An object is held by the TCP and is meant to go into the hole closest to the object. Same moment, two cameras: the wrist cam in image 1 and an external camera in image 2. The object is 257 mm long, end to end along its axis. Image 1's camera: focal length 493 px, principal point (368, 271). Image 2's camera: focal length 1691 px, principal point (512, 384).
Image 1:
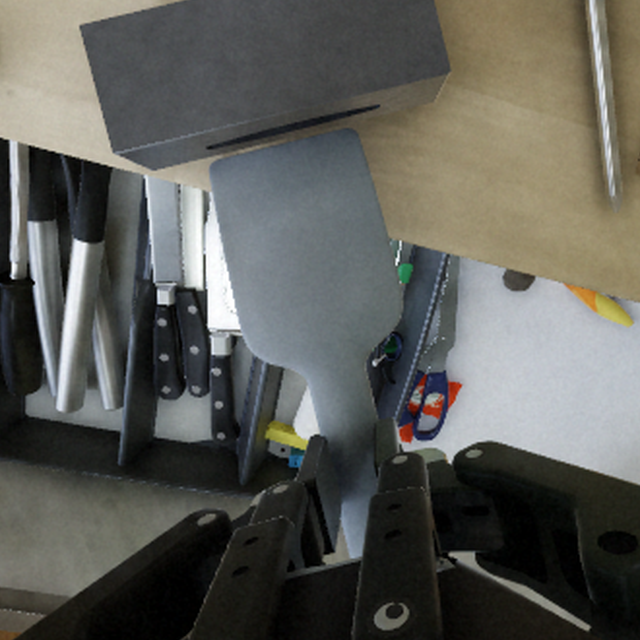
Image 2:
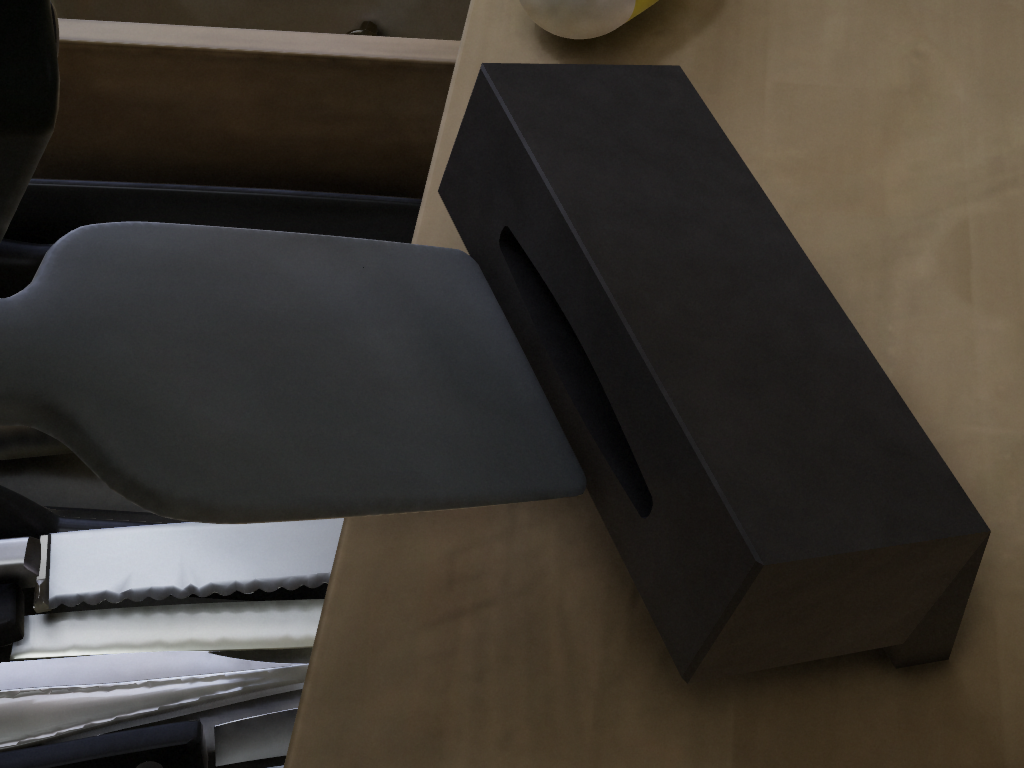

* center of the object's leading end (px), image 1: (281, 143)
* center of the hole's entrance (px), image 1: (293, 127)
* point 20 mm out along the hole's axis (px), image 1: (307, 184)
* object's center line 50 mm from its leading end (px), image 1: (315, 280)
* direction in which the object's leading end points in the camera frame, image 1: [-0.25, -0.97, 0.07]
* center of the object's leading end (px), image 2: (529, 364)
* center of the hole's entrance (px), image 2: (571, 362)
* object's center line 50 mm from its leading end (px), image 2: (237, 365)
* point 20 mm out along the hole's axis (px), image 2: (455, 371)
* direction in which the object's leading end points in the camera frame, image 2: [0.85, -0.01, 0.53]
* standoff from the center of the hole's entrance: 2.7 mm
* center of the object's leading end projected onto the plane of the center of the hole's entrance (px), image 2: (544, 363)
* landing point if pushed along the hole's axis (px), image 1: (279, 136)
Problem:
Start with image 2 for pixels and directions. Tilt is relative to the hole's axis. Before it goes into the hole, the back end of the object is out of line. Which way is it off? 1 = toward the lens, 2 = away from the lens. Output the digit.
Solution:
1
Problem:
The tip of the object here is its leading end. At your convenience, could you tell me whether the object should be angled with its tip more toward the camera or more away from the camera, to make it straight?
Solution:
Toward
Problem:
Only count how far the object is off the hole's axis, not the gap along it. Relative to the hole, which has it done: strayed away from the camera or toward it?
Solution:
away
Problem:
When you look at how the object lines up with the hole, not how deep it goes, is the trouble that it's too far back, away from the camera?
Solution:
Yes
